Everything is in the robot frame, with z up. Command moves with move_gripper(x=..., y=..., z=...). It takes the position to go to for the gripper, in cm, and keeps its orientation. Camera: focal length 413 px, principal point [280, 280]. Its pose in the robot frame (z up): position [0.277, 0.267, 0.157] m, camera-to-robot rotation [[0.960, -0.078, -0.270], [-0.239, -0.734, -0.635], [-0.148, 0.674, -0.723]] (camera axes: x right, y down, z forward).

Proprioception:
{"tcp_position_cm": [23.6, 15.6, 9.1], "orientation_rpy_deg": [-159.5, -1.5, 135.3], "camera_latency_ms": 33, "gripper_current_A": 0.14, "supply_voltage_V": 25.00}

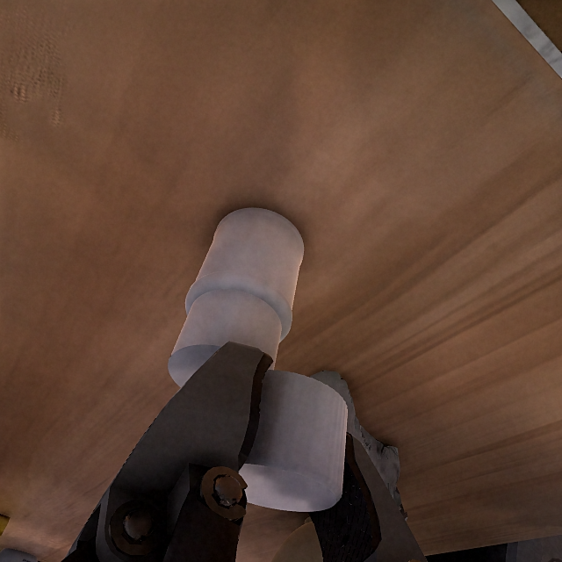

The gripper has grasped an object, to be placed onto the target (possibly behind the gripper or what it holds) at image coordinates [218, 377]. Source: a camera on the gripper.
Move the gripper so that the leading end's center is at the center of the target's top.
move_gripper(x=21.6, y=16.3, z=8.6)

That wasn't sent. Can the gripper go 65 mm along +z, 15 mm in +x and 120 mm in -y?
move_gripper(x=25.1, y=3.6, z=15.6)
